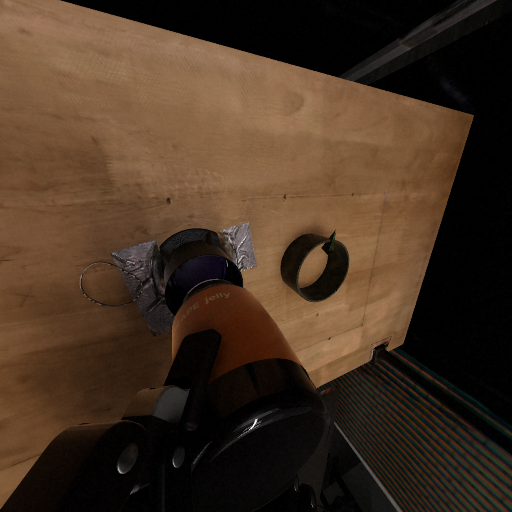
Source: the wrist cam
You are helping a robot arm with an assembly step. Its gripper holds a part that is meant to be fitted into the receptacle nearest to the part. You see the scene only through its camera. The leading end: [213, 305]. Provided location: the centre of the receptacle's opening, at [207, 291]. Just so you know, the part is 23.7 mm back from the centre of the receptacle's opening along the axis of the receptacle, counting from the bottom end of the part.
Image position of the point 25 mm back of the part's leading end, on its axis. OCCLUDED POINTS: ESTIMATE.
[218, 322]
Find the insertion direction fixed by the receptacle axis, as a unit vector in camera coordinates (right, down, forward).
[-0.41, -0.30, 0.86]
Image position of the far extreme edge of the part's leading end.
[222, 327]
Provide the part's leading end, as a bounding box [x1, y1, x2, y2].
[181, 278, 242, 330]
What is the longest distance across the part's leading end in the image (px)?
62 px
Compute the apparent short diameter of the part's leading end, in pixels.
49 px
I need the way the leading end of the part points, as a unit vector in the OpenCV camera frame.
[-0.36, -0.34, 0.87]
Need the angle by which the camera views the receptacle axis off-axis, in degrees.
30°
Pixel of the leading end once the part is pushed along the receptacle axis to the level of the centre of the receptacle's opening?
[208, 293]
